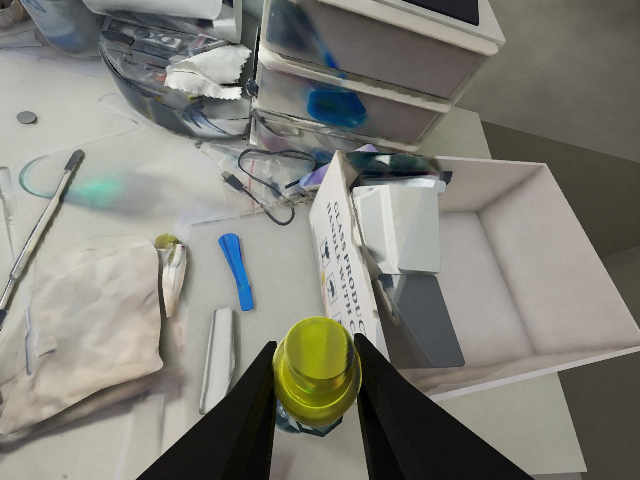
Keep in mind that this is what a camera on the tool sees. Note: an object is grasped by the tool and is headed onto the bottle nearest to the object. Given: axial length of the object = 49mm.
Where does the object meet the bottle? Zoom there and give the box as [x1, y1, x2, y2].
[240, 240, 480, 480]
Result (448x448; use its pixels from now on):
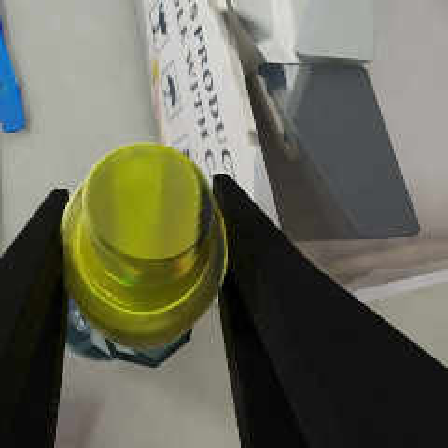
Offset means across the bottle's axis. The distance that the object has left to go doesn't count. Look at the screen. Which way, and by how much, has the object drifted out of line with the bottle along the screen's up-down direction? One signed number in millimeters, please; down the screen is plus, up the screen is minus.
-7.5 mm
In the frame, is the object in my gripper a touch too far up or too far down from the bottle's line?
up
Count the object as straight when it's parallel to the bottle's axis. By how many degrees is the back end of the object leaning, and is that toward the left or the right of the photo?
13°, toward the left.
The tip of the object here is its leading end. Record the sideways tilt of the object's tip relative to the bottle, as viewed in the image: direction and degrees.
Right, 13°
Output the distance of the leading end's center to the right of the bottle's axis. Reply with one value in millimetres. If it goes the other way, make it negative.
-4.3
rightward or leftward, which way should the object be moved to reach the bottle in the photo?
rightward
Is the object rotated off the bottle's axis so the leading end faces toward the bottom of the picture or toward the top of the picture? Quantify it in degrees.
9° down
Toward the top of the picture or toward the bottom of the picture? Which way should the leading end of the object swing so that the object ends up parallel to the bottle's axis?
up
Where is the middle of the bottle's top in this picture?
(147,303)
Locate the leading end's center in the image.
(140,264)
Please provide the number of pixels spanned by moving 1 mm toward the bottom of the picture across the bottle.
5.3
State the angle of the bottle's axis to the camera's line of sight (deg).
16
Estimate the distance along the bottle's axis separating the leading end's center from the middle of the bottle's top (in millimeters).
10.8
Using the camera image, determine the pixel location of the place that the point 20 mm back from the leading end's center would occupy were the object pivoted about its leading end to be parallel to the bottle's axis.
(170,265)
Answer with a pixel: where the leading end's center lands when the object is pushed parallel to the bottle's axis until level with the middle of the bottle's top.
(127,264)
